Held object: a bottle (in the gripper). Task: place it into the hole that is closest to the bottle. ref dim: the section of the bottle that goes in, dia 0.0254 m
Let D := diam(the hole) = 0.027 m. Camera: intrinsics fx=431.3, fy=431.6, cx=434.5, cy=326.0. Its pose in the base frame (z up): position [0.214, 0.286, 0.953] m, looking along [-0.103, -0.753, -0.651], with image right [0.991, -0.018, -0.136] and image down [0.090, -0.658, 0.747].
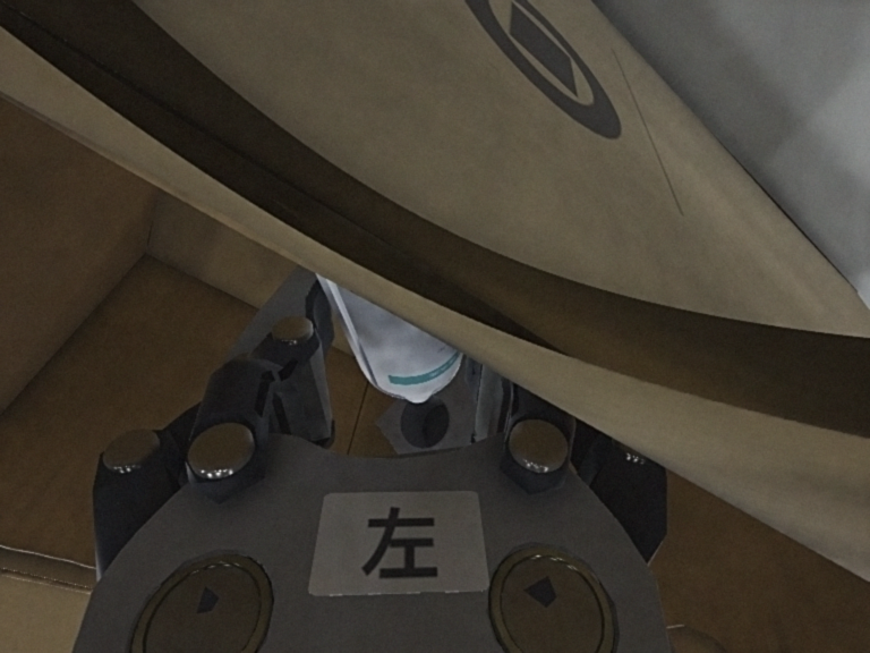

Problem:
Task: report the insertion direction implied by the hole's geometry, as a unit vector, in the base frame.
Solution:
[0.33, -0.87, -0.36]

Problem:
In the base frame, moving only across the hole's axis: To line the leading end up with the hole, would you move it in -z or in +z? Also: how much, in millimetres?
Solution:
+z, 12.0 mm

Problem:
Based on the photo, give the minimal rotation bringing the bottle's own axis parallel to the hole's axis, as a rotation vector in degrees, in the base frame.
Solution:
[7, -6, 21]

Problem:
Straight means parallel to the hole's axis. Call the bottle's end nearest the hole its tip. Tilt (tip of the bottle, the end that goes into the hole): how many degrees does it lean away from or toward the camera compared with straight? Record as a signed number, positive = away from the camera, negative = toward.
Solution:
19°

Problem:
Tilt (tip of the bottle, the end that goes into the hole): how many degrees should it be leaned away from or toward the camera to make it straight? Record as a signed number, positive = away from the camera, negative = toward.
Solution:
-19°

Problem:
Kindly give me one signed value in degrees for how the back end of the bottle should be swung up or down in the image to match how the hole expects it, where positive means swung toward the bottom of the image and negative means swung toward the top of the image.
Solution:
+13°

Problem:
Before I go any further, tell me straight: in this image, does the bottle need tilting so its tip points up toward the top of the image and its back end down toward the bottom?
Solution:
Yes

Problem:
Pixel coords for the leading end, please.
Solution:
(417, 388)

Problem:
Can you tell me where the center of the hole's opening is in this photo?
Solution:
(424, 420)

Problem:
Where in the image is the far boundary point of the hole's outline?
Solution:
(402, 410)

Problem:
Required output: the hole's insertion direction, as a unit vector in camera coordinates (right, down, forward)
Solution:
[0.39, 0.34, 0.86]

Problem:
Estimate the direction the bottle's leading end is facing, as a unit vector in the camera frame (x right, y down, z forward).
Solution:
[0.01, 0.43, 0.90]

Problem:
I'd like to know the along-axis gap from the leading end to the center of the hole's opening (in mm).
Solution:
14.8 mm

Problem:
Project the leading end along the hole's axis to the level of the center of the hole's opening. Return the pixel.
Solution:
(429, 394)

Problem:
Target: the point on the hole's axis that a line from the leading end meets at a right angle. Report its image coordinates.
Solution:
(411, 415)
